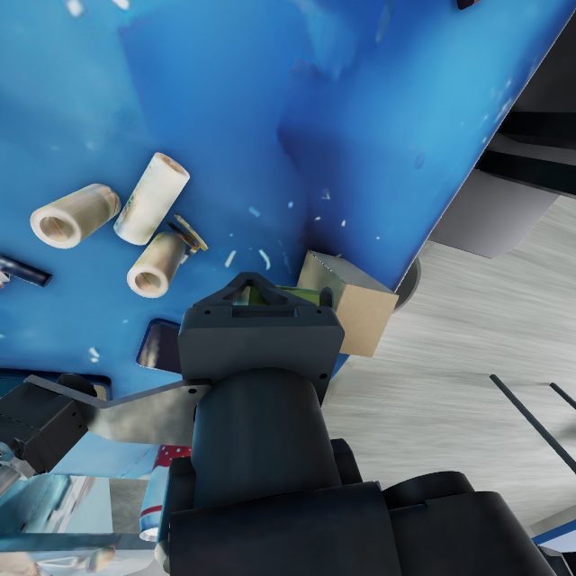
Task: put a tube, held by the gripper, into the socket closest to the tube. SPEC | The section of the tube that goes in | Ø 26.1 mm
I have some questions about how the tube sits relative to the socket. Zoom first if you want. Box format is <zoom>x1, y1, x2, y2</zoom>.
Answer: <zoom>190, 230, 340, 380</zoom>
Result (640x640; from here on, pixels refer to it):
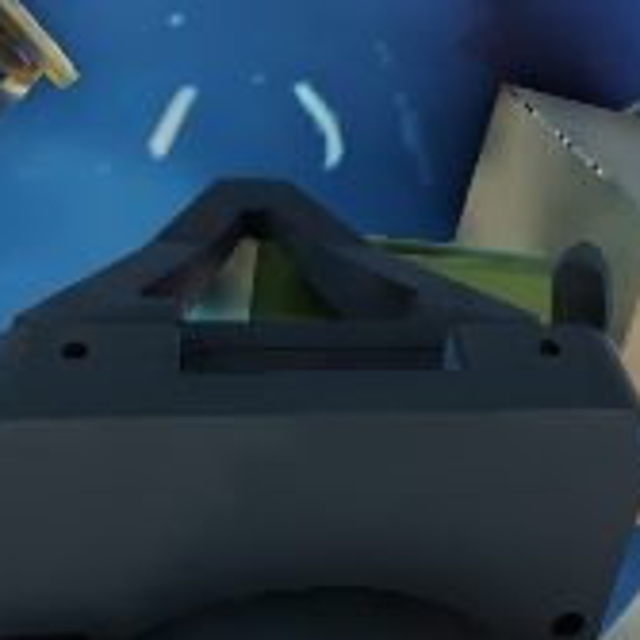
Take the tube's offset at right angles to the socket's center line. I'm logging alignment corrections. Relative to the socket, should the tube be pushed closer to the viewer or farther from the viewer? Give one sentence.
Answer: It should be pushed closer to the viewer.
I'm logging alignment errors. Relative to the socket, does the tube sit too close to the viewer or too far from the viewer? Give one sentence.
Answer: It sits too far from the viewer.
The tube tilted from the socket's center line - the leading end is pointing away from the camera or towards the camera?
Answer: towards
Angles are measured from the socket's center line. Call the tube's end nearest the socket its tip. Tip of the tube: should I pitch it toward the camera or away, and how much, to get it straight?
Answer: Away, 13°
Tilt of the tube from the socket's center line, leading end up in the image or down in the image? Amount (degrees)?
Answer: 5 degrees up
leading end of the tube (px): [537, 326]
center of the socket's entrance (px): [568, 332]
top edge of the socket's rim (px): [582, 253]
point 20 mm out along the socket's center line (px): [461, 311]
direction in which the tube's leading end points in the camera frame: [0.99, 0.10, 0.05]
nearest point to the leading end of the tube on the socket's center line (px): [552, 329]
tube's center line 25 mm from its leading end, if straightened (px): [404, 301]
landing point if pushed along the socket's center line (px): [553, 329]
